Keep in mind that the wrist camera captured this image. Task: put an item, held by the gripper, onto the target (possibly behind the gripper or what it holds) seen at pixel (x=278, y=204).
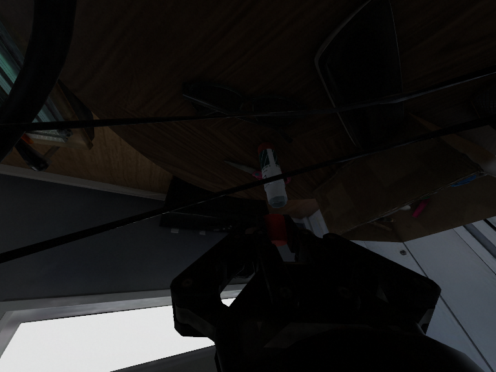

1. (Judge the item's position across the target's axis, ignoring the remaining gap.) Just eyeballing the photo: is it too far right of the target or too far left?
It's too far left.
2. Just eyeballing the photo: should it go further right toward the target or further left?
It should go further right.
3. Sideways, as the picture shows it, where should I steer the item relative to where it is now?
Further right
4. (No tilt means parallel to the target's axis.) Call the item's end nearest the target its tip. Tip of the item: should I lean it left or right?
Left.
